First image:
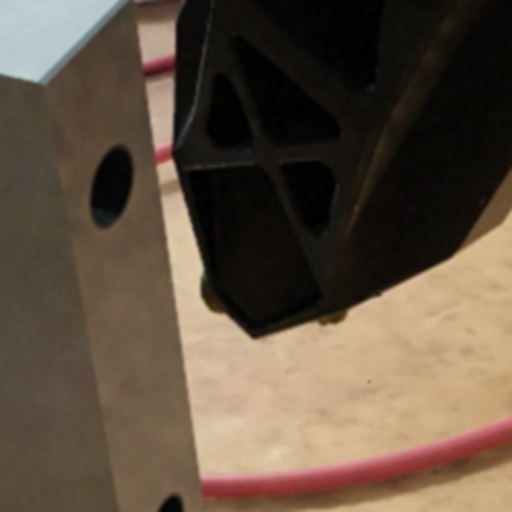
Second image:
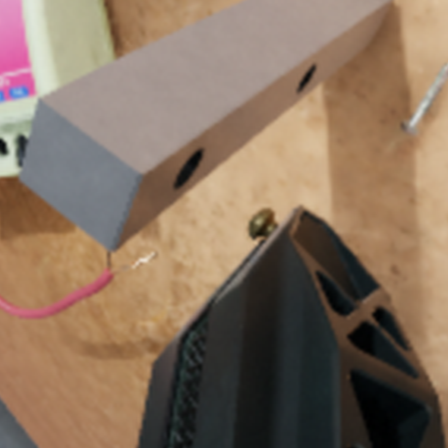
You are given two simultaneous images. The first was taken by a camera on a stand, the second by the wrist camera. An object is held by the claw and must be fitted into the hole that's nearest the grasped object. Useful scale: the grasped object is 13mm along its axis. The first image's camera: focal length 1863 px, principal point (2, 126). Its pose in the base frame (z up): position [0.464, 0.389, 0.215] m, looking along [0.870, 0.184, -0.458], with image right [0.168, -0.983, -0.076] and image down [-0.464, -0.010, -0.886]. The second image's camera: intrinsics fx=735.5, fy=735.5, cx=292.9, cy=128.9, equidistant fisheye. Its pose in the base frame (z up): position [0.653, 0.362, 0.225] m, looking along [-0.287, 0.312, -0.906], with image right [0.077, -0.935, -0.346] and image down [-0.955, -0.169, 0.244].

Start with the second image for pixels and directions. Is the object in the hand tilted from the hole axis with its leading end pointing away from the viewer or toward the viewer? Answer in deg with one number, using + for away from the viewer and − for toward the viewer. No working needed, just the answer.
2

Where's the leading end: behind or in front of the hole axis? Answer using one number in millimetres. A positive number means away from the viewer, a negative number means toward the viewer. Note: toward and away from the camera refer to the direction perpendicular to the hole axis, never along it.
5.9

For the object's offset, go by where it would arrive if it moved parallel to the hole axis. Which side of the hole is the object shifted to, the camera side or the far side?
The far side, 5.9 mm.

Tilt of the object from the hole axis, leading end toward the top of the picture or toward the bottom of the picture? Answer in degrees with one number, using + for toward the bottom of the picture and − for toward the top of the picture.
-1
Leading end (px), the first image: (207, 279)
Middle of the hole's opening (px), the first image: (112, 186)
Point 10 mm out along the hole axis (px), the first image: (207, 210)
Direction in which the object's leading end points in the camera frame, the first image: [-0.82, -0.17, 0.55]
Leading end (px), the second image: (253, 217)
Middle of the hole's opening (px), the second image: (189, 168)
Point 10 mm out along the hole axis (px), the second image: (241, 205)
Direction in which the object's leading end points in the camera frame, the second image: [-0.80, -0.56, 0.20]
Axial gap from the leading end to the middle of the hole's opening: 11.7 mm
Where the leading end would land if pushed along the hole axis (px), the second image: (194, 176)
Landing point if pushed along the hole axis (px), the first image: (95, 248)
